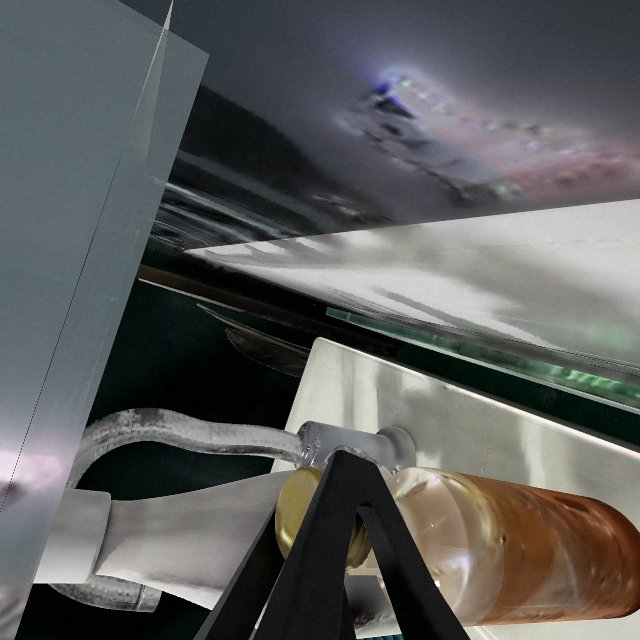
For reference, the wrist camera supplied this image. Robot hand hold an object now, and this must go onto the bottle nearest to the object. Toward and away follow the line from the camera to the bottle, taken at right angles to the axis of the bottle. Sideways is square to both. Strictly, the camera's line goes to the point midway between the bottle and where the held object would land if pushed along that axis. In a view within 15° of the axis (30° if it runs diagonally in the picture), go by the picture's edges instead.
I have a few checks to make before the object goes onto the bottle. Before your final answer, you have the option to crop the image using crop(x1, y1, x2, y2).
crop(250, 420, 440, 610)
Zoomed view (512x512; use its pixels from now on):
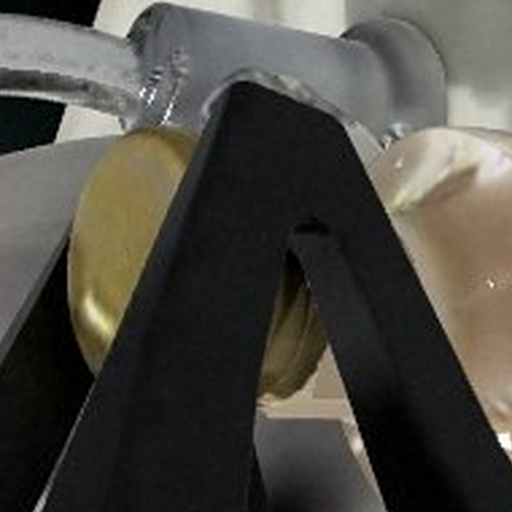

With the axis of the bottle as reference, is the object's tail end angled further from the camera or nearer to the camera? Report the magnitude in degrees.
4 degrees nearer

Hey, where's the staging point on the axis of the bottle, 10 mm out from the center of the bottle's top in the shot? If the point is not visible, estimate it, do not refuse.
(199, 305)

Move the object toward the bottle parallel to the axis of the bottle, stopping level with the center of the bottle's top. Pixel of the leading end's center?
(300, 271)

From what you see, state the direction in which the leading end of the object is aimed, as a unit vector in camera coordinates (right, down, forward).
[0.81, 0.31, 0.50]

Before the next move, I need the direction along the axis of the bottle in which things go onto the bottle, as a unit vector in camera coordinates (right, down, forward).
[0.85, 0.29, 0.44]

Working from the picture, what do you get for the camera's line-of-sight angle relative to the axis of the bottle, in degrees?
55

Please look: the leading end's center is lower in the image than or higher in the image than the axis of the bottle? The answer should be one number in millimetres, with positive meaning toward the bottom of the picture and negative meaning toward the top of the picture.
-4

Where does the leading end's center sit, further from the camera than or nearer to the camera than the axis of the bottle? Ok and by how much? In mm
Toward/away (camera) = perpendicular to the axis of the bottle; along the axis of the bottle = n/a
5 mm nearer

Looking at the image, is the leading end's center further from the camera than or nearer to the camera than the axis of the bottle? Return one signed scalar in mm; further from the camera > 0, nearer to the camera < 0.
-5

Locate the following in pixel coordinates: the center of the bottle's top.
(273, 310)

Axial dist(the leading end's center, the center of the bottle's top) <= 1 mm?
No

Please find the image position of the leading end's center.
(260, 267)

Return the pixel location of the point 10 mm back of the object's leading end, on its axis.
(186, 261)
